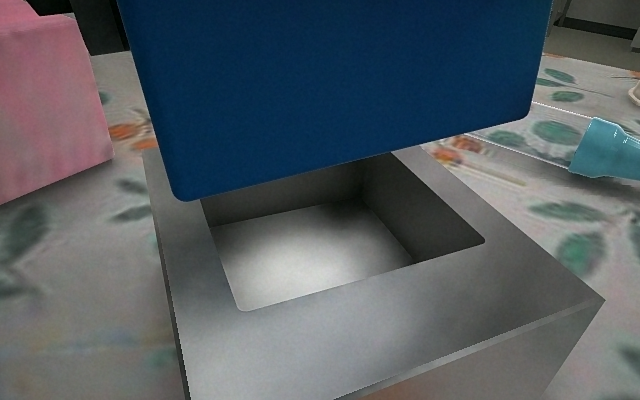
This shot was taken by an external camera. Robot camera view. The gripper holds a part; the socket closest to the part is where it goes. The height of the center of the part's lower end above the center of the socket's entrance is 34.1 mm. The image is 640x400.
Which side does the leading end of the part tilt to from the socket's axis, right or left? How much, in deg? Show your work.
Leading end at (306, 99)
10 mm back along its center line: (303, 52)
If it were straight, that would be at (308, 53)
The difference has a component of 5.1 px left
At about 4.86 px/mm, that's 5.1 / 4.86 = 1.0 mm
Its tail end leans asin(1.0 / 10) = 6° that way, so its leading end points right
=> right, 6°
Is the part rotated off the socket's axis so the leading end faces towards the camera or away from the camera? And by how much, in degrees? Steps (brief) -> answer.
If it were straight, the part would be seen about 67° from end-on
It's seen about 70° from end-on
Its tail end leans 70 - 67 = 3° away from the camera, so its leading end points towards the camera
=> towards, 3°
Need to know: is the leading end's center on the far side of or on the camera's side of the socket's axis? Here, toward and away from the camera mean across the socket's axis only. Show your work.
Leading end at (306, 99), socket at (322, 197)
Gap along the axis ≈ 34.1 mm
Pushed straight in, it lands at (302, 220)
Its miss has a component of 24.7 px towards the camera
Scale that way ≈ 2.17 px/mm
Offset = 24.7 / 2.17 = 11.4 mm
=> camera's side
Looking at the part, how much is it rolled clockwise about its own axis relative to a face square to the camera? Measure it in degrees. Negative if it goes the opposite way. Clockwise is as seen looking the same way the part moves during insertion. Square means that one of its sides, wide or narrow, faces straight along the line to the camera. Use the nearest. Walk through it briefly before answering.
Across its leading end, its midline runs from (155, 128) to (430, 75)
Square to the camera, that would run from (160, 108) to (452, 90)
So it's rolled about 20° counterclockwise
=> -20
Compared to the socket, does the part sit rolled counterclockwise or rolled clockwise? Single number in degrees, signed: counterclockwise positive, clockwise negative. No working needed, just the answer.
0
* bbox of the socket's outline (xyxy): [186, 131, 489, 315]
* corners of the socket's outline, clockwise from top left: (186, 159), (369, 131), (489, 242), (237, 315)
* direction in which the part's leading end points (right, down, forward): [0.05, 0.83, 0.55]
